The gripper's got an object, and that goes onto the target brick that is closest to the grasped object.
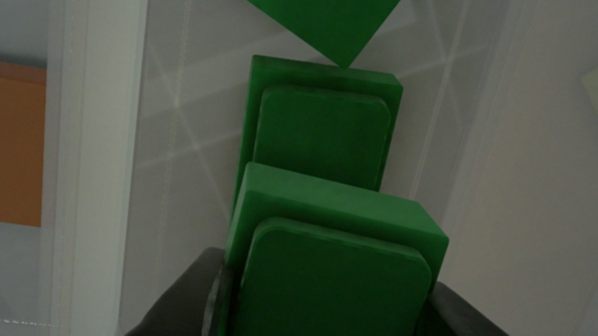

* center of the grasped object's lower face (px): (312, 263)
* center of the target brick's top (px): (306, 223)
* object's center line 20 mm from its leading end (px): (323, 314)
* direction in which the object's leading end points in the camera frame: [-0.08, -0.23, 0.97]
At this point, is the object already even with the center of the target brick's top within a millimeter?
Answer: no
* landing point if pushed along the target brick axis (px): (301, 203)
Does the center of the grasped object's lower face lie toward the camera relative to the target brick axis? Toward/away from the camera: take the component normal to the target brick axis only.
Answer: yes
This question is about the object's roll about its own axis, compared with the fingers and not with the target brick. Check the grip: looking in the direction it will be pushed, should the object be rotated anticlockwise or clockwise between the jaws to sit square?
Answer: It should be rotated anticlockwise between the jaws.
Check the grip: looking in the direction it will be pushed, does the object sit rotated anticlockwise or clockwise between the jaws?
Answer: It sits rotated clockwise between the jaws.
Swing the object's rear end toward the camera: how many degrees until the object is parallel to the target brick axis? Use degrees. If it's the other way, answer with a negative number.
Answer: -11
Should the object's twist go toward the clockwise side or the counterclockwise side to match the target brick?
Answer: counterclockwise
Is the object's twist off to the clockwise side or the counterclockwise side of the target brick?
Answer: clockwise
